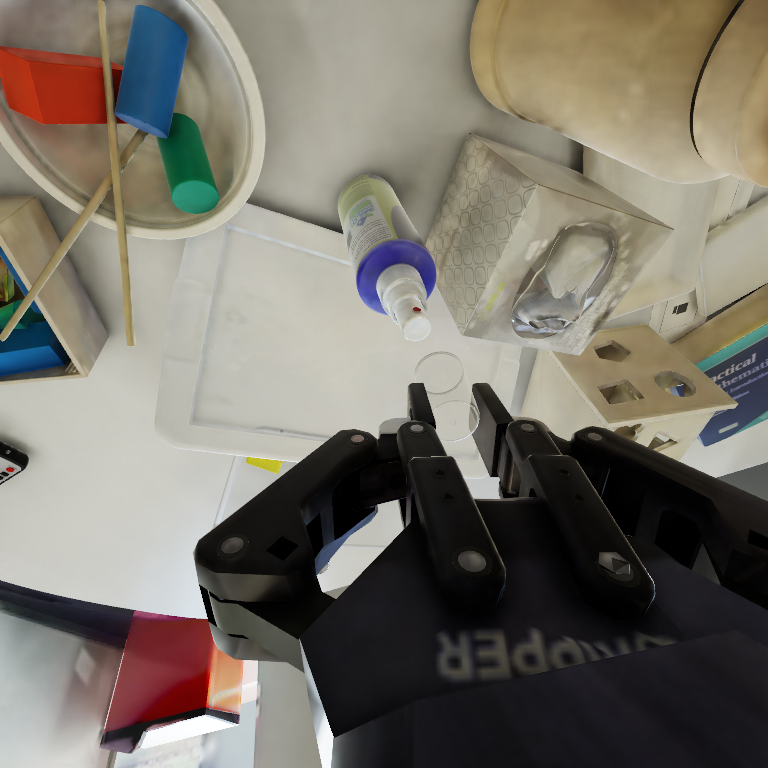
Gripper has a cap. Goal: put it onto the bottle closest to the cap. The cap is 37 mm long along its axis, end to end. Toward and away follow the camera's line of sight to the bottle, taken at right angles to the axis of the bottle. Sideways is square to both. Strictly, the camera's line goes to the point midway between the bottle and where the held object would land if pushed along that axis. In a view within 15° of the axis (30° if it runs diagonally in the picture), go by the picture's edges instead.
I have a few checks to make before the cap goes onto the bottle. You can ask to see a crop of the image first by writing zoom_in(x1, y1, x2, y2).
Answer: zoom_in(340, 280, 520, 460)
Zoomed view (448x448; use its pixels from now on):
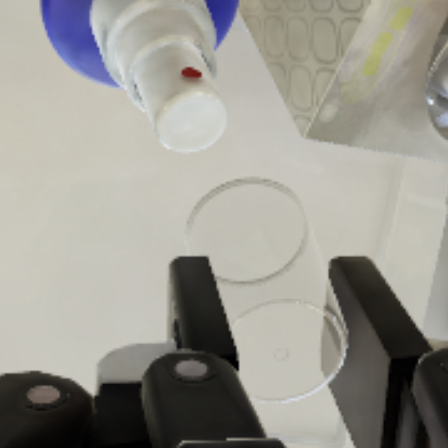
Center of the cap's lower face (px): (246, 233)
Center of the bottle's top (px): (192, 123)
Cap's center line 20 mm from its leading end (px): (264, 293)
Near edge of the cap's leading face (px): (227, 182)
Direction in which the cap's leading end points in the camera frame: [-0.03, -0.53, 0.85]
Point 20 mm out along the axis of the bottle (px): (215, 181)
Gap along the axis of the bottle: 37.2 mm
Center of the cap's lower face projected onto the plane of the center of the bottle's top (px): (199, 119)
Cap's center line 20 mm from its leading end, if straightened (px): (278, 308)

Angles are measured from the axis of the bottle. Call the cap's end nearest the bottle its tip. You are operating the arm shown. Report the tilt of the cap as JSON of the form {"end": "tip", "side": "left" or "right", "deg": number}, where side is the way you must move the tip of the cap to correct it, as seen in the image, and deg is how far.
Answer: {"end": "tip", "side": "left", "deg": 4}

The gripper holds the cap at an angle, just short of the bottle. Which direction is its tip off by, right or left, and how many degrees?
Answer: Right, 4 degrees

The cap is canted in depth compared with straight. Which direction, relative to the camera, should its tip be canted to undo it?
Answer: Toward the camera

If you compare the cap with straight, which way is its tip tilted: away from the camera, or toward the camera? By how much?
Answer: Away from the camera, 13 degrees
